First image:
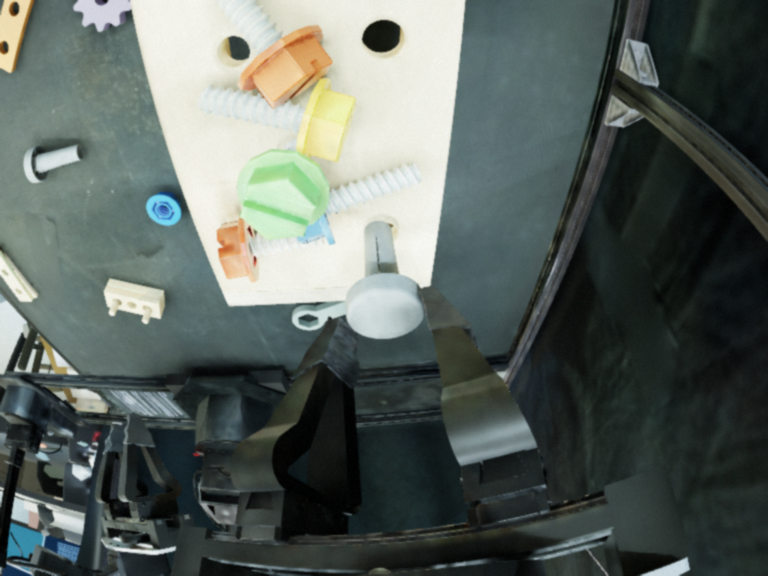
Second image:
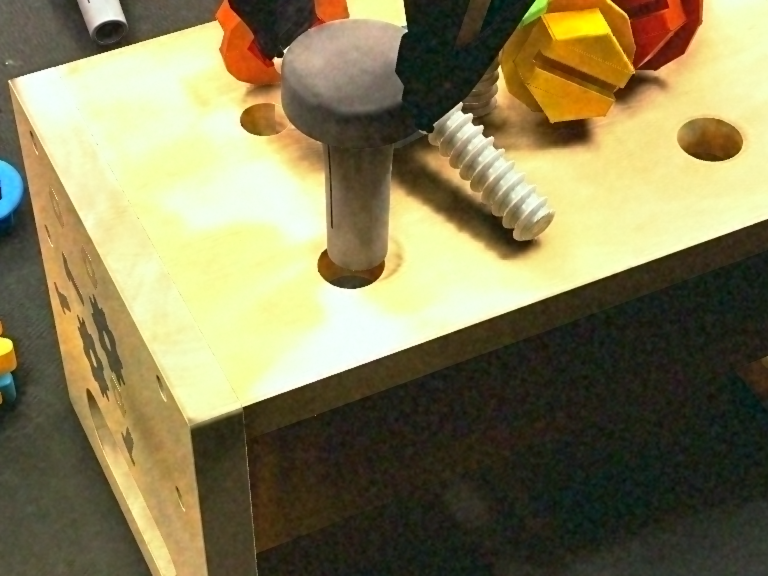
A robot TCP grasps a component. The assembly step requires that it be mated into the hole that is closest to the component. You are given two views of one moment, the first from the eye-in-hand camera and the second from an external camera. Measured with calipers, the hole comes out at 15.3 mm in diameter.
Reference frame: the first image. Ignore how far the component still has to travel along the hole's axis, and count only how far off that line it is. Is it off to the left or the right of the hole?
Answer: left
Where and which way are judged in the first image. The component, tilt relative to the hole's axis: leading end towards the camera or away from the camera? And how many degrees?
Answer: 1° away
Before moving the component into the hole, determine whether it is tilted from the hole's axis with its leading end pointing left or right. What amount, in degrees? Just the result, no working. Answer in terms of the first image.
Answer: 0°
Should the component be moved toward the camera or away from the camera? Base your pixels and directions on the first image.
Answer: away from the camera
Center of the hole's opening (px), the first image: (383, 234)
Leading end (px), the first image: (377, 231)
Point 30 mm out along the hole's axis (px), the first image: (388, 277)
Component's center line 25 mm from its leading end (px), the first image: (381, 265)
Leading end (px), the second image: (357, 249)
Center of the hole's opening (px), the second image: (351, 264)
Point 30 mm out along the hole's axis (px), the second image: (349, 168)
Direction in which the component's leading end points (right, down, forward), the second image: [-0.01, 0.70, 0.72]
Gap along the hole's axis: 0.7 mm
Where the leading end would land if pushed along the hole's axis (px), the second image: (357, 252)
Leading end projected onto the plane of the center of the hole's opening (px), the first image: (377, 230)
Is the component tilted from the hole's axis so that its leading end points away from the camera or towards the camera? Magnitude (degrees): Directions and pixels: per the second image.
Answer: 1° towards
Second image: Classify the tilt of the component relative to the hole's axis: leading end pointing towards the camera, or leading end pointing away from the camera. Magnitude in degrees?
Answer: 1° towards
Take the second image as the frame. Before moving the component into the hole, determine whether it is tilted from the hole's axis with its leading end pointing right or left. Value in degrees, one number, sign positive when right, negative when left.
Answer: -1
